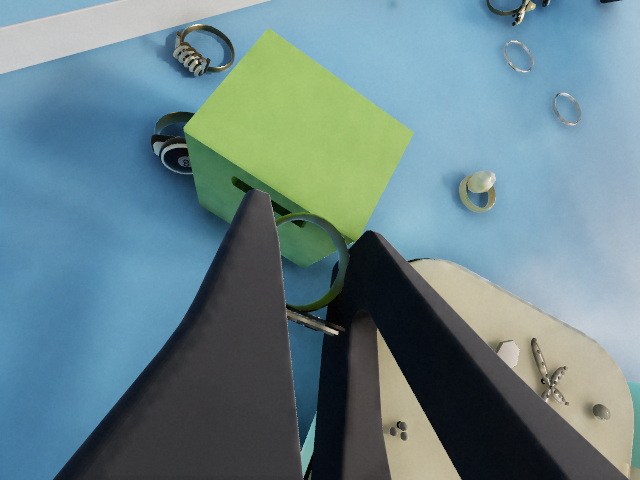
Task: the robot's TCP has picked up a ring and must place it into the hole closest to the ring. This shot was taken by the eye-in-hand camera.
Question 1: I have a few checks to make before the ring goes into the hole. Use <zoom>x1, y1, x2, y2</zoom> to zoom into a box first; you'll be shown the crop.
<zoom>130, 40, 510, 420</zoom>
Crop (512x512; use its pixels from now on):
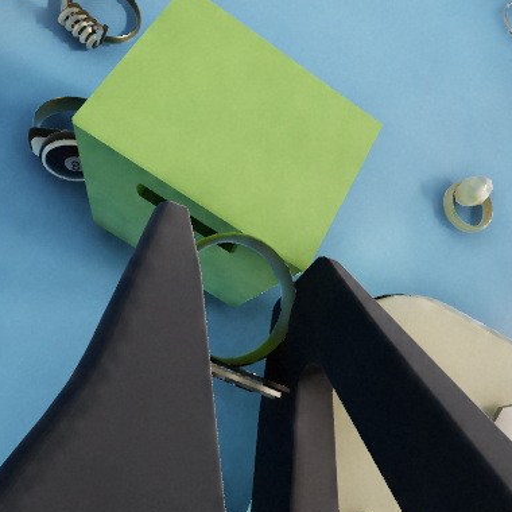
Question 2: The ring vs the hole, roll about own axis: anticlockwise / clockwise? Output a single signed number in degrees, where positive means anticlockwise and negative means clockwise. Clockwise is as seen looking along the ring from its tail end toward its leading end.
-8
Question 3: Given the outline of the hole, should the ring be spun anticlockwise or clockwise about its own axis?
anticlockwise
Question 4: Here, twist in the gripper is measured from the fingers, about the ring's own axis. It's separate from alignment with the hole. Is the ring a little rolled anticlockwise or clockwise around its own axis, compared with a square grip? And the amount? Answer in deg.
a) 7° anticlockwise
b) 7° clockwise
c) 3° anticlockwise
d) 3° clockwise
c
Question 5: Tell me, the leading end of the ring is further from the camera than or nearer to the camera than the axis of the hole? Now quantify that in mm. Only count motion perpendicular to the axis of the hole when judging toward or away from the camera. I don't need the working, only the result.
nearer, 13.0 mm
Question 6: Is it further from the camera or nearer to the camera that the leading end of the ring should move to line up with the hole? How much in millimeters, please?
further, 13.0 mm
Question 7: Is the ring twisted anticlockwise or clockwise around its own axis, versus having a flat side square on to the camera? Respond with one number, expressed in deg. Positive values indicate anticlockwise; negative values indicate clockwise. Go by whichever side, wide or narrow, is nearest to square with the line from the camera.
-17
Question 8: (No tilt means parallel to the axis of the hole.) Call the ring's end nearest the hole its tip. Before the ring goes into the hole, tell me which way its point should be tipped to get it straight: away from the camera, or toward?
Away
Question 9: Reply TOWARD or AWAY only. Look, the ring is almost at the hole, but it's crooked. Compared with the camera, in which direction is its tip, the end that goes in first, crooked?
TOWARD
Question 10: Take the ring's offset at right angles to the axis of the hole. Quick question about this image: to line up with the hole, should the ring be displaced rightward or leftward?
It should be displaced leftward.
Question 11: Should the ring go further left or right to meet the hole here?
left
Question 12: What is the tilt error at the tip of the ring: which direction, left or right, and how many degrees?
Left, 8°
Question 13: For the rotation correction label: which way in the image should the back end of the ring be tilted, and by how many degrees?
Left, 8°
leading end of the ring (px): [257, 239]
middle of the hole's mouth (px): [187, 219]
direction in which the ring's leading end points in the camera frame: [0.37, -0.91, 0.22]
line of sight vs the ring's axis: 74°
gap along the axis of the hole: 1.3 mm
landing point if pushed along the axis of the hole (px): [261, 232]
